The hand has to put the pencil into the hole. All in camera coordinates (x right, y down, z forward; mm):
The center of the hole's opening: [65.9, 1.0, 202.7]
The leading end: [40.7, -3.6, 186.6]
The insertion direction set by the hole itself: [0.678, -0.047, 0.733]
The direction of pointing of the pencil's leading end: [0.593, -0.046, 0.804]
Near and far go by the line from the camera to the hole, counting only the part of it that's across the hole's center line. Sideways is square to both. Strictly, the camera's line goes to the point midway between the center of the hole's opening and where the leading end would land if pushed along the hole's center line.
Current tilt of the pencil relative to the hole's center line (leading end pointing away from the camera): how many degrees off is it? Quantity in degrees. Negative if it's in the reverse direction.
6
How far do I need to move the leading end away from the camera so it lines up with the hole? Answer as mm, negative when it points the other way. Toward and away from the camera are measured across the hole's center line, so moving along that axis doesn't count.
-7
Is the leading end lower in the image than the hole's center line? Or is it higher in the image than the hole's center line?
Higher
